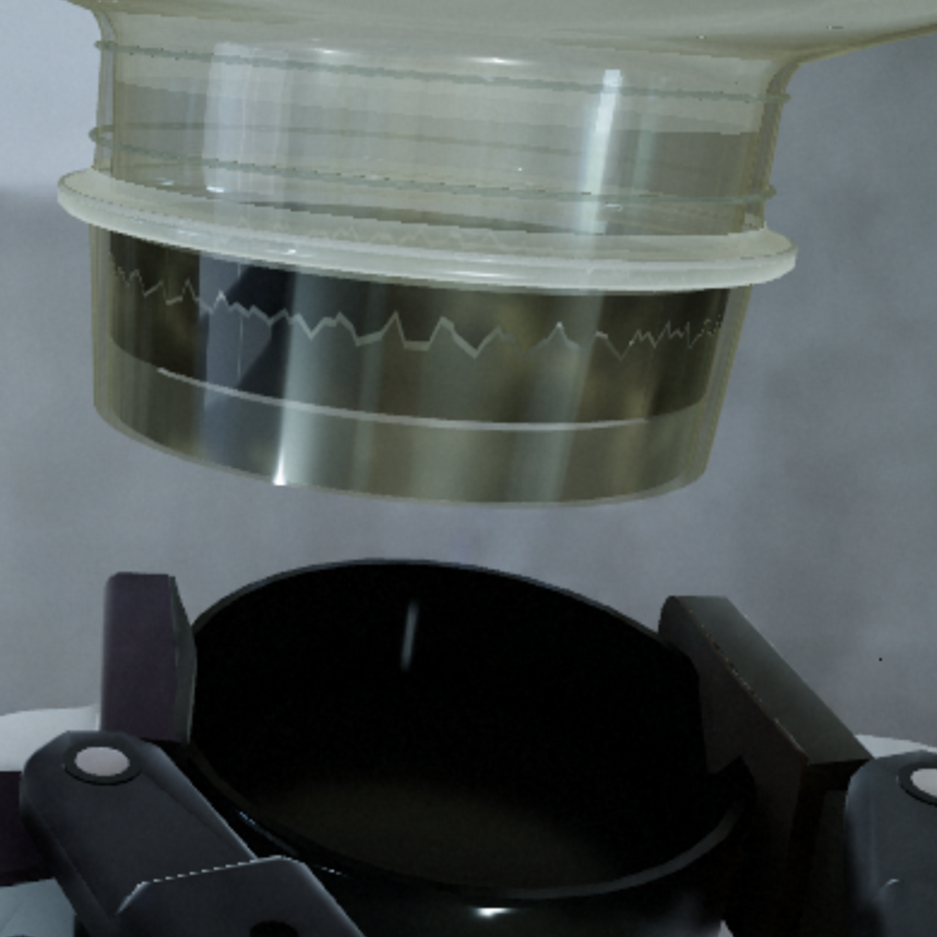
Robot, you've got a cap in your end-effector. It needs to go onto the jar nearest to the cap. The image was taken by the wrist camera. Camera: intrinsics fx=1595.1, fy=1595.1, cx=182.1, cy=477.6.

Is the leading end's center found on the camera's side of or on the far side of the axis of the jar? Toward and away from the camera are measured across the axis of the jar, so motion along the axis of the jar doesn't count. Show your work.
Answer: Leading end at (454, 701), jar at (394, 418)
Gap along the axis ≈ 29.3 mm
Pushed straight on, it lands at (493, 394)
Its miss has a component of 35.4 px away from the camera
Scale that way ≈ 2.58 px/mm
Offset = 35.4 / 2.58 = 13.7 mm
Answer: Far side
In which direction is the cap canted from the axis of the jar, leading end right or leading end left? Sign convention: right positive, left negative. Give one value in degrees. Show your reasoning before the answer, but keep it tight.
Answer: Leading end at (454, 701)
10 mm back along its center line: (439, 788)
If it were straight, that would be at (441, 798)
The difference has a component of 2.7 px left
At about 10.69 px/mm, that's 2.7 / 10.69 = 0.3 mm
Its rear end leans asin(0.3 / 10) = 2° that way, so its leading end points right
Answer: 2
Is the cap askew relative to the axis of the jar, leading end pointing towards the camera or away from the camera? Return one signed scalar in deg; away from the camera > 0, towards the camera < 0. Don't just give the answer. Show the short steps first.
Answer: Leading end at (454, 701)
10 mm back along its center line: (439, 788)
If it were straight, that would be at (441, 798)
The difference has a component of 8.5 px away from the camera
At about 4.69 px/mm, that's 8.5 / 4.69 = 1.8 mm
Its rear end leans asin(1.8 / 10) = 10° that way, so its leading end points towards the camera
Answer: -10
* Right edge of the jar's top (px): (708, 454)
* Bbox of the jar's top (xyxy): [93, 354, 707, 509]
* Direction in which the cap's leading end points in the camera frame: [0.06, -0.89, -0.45]
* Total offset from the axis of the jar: 15.9 mm
